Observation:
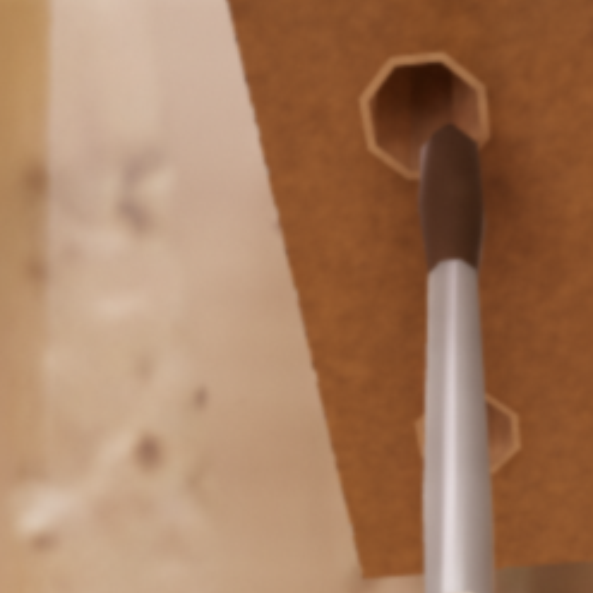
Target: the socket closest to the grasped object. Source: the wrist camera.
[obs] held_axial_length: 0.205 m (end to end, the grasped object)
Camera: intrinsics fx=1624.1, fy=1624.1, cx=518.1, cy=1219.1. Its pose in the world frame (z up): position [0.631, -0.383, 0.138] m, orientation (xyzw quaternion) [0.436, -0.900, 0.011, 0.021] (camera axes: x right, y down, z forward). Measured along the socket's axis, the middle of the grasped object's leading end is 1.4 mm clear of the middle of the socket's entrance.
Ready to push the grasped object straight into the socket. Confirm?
No. Tilt the grasped object's tail end 5° towards the camera, pivoting on its leading end. Shift the grasped object 2 mm left. Then push it straight in.
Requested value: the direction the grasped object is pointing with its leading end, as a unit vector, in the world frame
[0.77, -0.58, -0.27]
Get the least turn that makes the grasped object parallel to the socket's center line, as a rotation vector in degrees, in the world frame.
[3, 4, 0]
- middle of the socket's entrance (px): (425, 118)
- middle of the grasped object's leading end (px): (450, 122)
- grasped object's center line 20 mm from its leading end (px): (454, 296)
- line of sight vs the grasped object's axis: 40°
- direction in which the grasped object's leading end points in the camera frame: [-0.03, -0.96, 0.27]
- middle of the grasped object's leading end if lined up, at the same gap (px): (425, 128)
